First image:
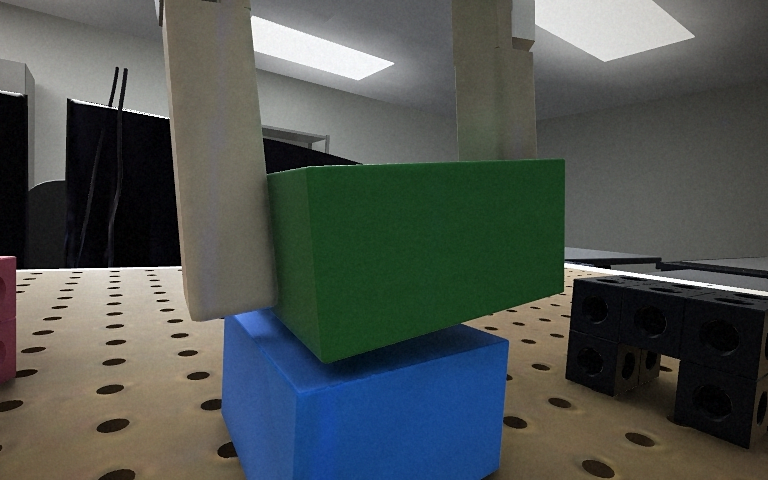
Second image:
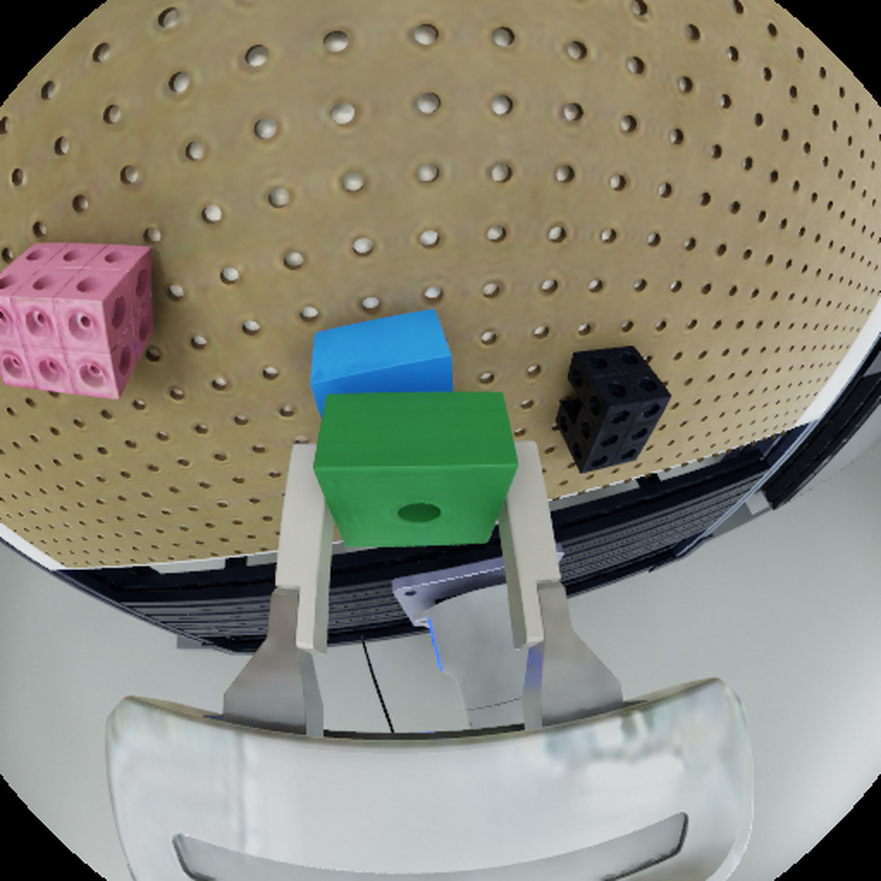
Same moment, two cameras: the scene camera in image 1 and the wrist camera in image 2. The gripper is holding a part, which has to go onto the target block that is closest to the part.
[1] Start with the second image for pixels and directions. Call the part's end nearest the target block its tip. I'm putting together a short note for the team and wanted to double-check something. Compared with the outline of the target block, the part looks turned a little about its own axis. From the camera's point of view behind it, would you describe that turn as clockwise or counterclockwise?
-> Clockwise
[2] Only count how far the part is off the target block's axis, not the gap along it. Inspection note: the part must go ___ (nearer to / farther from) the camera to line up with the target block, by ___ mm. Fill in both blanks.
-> Nearer to, 3.9 mm
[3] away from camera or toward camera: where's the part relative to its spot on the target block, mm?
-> away from camera, 3.9 mm
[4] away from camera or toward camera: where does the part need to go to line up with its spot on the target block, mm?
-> toward camera, 3.9 mm
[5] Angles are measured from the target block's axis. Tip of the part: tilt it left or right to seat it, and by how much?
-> Left by 8°
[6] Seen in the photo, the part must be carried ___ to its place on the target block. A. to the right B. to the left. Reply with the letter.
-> B
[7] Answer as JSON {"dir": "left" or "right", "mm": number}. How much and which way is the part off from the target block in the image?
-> {"dir": "right", "mm": 9.5}
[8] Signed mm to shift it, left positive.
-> 9.5 mm
